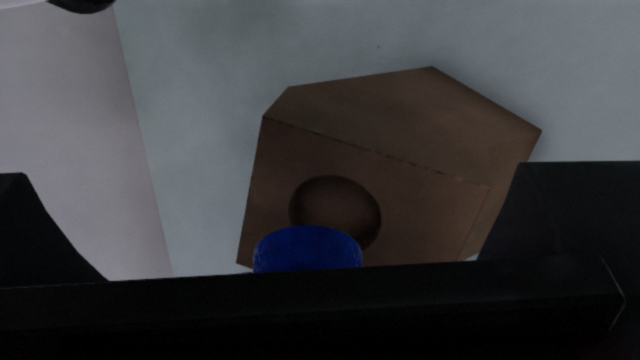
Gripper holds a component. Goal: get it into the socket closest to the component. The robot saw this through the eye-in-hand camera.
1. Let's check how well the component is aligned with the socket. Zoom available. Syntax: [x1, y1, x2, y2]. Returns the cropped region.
[200, 50, 490, 340]
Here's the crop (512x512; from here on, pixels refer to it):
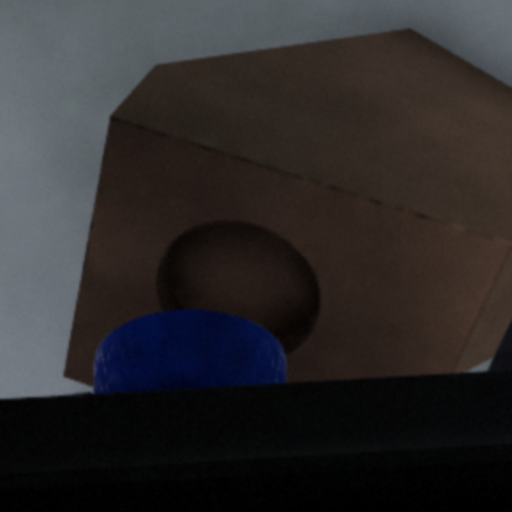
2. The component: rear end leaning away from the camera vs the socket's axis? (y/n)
yes
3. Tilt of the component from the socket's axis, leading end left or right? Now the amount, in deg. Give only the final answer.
left, 19°
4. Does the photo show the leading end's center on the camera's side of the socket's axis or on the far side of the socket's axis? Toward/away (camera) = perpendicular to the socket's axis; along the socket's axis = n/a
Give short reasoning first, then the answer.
Leading end at [190, 364], socket at [236, 294]
Gap along the axis ≈ 34.3 mm
Pushed straight in, it lands at [235, 257]
Its miss has a component of 34.2 px towards the camera
Scale that way ≈ 4.3 px/mm
Offset = 34.2 / 4.3 = 8.0 mm
So: camera's side
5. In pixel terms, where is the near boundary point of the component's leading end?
[221, 310]
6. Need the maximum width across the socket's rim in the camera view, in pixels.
168 px
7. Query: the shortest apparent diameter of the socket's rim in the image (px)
138 px
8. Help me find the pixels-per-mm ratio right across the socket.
5.1
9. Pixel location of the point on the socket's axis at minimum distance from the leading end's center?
[192, 406]
